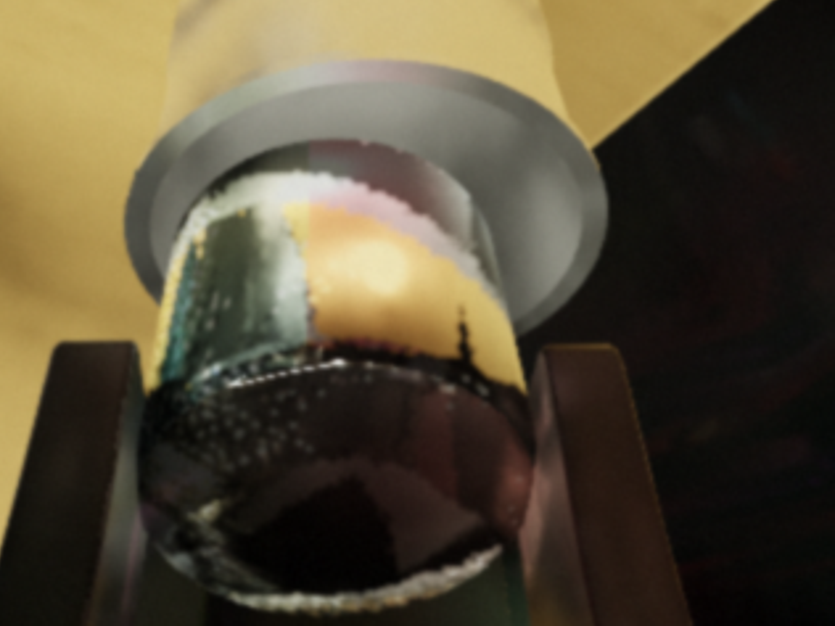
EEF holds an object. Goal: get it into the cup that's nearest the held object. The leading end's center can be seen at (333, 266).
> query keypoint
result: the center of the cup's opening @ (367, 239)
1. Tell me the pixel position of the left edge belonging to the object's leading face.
(172, 272)
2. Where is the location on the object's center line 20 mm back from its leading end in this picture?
(335, 404)
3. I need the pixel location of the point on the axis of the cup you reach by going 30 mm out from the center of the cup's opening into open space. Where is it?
(377, 482)
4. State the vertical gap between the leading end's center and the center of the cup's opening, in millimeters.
4.3 mm
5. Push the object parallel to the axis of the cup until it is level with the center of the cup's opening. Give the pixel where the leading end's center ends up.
(333, 237)
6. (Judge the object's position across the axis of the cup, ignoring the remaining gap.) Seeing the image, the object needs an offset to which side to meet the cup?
The right
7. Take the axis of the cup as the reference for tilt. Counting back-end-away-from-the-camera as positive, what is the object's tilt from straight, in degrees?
-10 degrees
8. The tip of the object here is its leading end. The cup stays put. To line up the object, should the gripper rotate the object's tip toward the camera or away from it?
Rotate the tip 10° toward the camera.
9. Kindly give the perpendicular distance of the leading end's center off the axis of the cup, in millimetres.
4.2 mm
